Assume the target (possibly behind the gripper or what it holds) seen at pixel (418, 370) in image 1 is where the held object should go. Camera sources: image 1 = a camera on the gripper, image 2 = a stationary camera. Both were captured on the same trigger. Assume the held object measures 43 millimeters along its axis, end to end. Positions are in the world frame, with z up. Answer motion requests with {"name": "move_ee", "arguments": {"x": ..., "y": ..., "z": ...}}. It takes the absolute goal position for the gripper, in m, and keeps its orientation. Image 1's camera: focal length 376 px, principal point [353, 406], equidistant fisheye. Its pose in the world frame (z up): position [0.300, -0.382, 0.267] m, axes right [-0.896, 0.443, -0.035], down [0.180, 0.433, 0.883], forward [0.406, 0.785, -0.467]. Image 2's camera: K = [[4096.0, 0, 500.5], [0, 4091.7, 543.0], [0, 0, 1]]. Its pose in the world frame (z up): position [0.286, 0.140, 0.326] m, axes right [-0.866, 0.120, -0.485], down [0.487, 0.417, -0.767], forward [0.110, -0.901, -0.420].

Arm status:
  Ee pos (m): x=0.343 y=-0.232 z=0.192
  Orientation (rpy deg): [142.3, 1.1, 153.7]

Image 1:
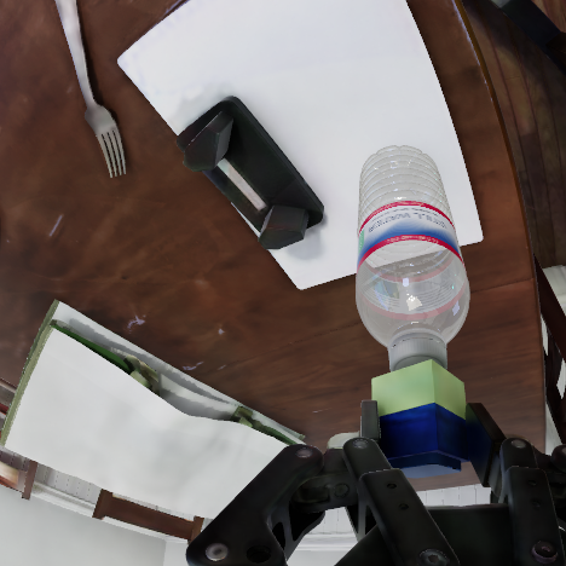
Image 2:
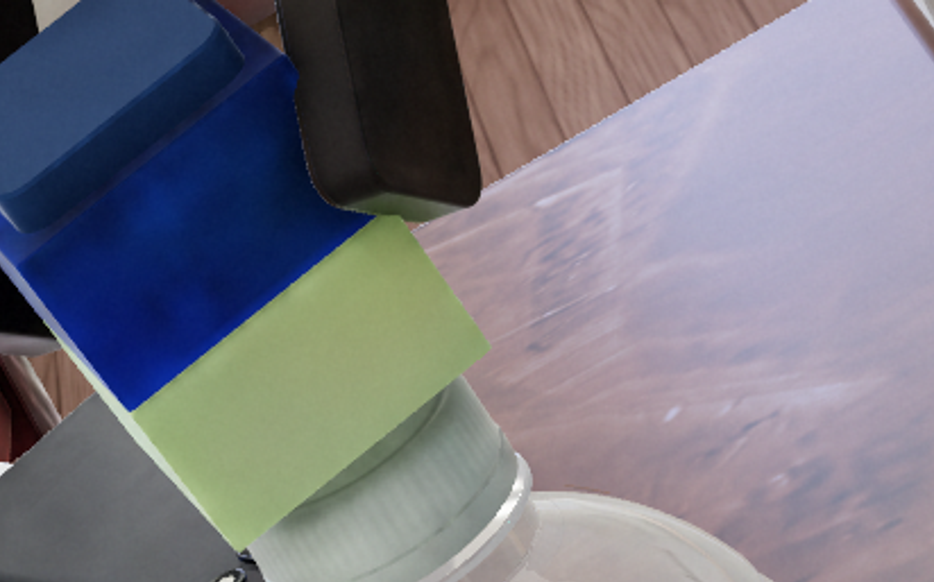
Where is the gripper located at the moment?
x=0.343 y=-0.232 z=0.192
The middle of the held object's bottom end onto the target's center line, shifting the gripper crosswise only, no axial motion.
{"name": "move_ee", "arguments": {"x": 0.343, "y": -0.232, "z": 0.192}}
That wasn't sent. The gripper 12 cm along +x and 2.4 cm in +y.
{"name": "move_ee", "arguments": {"x": 0.463, "y": -0.208, "z": 0.192}}
